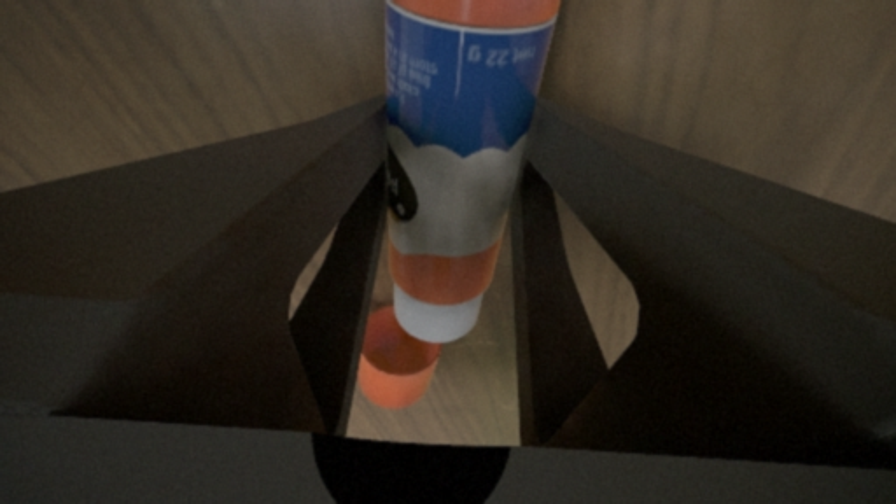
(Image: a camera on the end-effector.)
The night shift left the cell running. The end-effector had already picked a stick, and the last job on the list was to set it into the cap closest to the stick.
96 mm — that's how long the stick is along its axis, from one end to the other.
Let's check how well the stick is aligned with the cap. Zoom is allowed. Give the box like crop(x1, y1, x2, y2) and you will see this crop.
crop(130, 0, 630, 500)
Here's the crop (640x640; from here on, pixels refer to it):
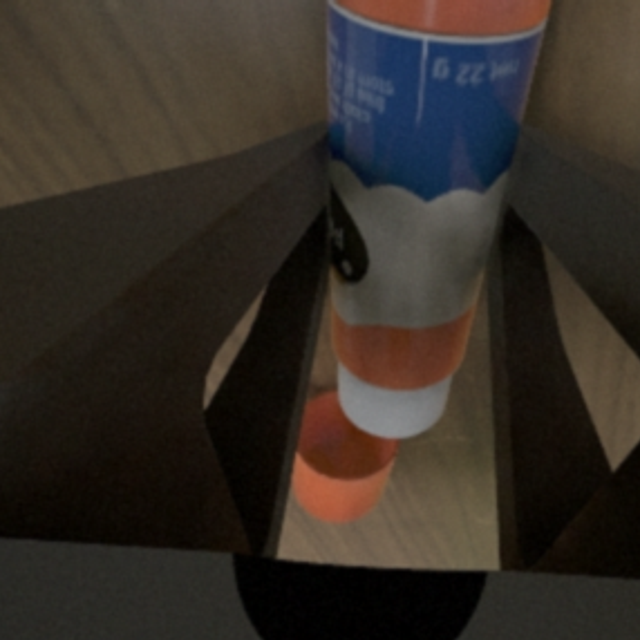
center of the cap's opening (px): [347, 431]
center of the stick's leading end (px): [392, 392]
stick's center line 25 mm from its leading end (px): [401, 313]
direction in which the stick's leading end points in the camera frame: [-0.09, 0.70, 0.71]
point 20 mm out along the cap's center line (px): [355, 383]
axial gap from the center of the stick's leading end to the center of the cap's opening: 21.7 mm
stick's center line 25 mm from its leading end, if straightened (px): [412, 314]
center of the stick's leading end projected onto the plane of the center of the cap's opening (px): [379, 443]

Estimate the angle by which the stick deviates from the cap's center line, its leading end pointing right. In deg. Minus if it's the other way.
+5

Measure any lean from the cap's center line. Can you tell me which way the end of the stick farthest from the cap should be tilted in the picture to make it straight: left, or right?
Right

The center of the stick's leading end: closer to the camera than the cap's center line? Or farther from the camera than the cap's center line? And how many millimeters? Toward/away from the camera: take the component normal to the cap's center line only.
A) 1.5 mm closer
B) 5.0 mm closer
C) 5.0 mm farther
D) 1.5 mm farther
A

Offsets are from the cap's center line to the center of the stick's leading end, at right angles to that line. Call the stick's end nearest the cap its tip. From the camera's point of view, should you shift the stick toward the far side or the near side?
The far side
